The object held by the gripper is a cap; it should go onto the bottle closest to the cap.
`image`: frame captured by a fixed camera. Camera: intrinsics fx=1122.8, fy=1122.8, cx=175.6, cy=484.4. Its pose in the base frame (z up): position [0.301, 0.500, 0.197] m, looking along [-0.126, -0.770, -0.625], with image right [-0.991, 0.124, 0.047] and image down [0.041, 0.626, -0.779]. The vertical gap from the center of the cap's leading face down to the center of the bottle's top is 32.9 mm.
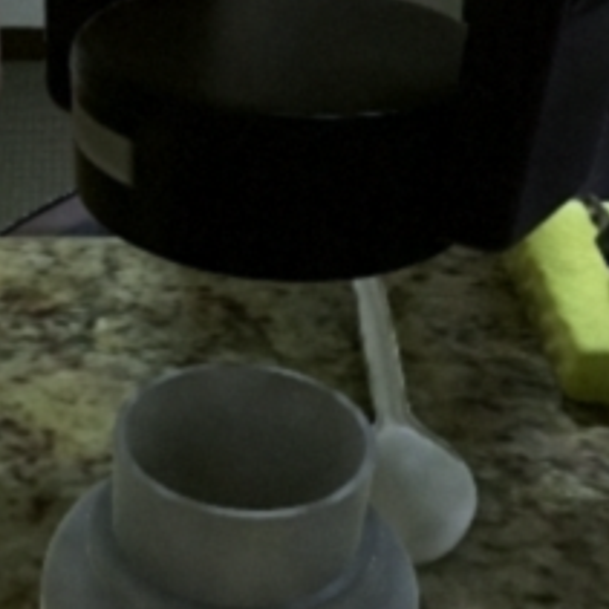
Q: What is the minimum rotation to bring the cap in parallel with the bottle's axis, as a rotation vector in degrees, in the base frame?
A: [1, -1, 0]
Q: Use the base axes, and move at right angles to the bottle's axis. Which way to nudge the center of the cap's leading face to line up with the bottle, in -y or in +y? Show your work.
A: Move right ≈ -0.4 mm, along [-0.97, 0.23, 0.00]
Move away from the camera ≈ 3.1 mm, along [-0.23, -0.97, 0.00]
y: -0.4 × 0.23 + 3.1 × -0.97 = -3.1 mm
Final answer: -y
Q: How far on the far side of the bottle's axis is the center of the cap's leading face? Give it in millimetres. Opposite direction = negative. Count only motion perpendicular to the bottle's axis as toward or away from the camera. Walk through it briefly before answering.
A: Bottom at (275,185), bottle at (244,432)
Gap along the axis ≈ 32.9 mm
Pushed straight on, it lands at (246,448)
Its miss has a component of 15.4 px toward the camera
Scale that way ≈ 4.95 px/mm
Offset = 15.4 / 4.95 = 3.1 mm
Final answer: -3.1
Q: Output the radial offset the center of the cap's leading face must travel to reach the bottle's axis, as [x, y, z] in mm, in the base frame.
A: [-0.3, -3.1, 0.0]
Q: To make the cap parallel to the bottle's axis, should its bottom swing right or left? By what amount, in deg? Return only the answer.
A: left, 1°
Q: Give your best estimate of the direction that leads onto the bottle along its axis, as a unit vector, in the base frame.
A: [0.00, 0.00, -1.00]
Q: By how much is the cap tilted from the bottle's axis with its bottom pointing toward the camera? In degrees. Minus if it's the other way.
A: -1
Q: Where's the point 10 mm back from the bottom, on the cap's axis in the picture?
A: (284,85)
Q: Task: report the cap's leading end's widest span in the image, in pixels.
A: 404 px
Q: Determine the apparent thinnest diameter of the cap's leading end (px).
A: 175 px
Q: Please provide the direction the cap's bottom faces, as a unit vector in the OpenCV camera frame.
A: [-0.03, 0.77, 0.64]
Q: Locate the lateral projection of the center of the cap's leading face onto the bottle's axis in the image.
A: (272,172)
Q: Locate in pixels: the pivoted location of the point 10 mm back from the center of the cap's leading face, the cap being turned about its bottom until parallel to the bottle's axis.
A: (286,85)
